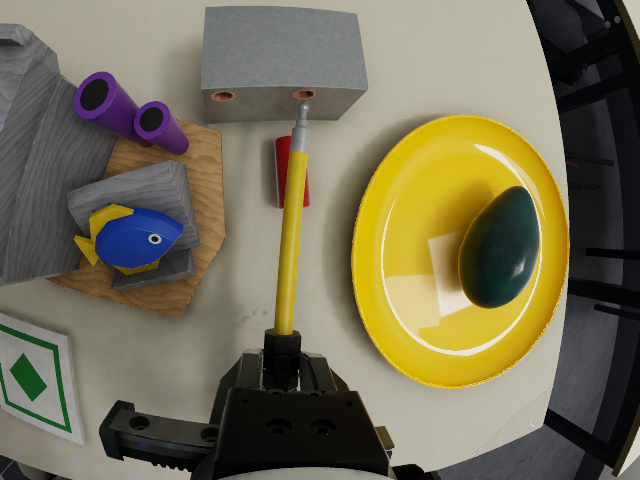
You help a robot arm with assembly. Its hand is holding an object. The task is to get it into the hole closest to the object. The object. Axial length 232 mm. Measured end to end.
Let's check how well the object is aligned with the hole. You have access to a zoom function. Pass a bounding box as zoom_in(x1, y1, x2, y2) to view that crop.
zoom_in(250, 70, 350, 170)
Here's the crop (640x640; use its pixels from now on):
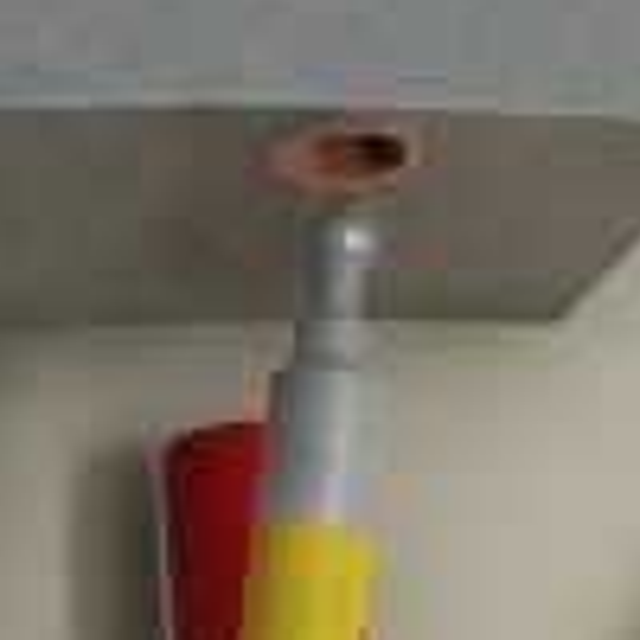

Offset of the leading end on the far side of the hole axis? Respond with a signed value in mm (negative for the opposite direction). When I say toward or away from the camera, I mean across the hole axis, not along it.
0

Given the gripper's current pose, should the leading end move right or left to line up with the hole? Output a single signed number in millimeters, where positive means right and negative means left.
0

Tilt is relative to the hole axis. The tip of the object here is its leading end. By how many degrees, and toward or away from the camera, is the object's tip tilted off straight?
4 degrees, away from the camera.

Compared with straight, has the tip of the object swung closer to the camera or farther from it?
farther
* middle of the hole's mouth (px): [346, 157]
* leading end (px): [347, 193]
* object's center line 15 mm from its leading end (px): [329, 358]
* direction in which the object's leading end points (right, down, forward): [0.09, -1.00, 0.03]
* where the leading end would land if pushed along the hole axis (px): [345, 156]
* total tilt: 11 degrees
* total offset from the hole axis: 0 mm
